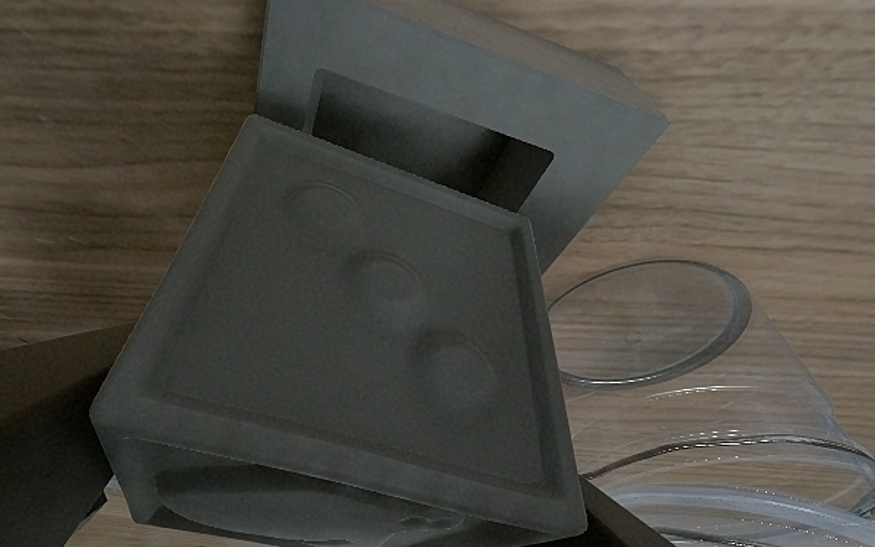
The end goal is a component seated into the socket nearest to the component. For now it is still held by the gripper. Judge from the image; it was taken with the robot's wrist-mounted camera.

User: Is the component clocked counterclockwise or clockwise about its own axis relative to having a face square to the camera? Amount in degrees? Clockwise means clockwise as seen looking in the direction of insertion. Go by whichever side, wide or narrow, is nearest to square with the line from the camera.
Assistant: 12° clockwise
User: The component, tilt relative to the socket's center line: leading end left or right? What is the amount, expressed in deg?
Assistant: 1° right
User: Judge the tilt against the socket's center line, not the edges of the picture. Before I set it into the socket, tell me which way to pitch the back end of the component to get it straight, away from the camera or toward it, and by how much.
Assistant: Toward the camera by 6°
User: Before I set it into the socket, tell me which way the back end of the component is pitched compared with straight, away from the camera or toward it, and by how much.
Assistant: Away from the camera by 6°
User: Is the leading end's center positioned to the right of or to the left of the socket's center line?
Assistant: left
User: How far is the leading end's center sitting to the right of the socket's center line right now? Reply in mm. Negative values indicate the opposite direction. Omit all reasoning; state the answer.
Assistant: -9.2
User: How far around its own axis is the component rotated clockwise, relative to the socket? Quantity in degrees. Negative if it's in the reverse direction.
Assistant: 3
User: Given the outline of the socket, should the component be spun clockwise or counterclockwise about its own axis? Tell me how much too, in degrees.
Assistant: 3° counterclockwise
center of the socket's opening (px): (396, 215)
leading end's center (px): (352, 263)
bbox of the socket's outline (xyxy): [275, 65, 557, 312]
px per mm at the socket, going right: 3.8
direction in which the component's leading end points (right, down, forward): [0.11, -0.78, 0.61]
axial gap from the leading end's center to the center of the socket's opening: 20.9 mm
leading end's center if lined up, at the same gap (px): (393, 268)
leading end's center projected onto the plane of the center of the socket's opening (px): (361, 211)
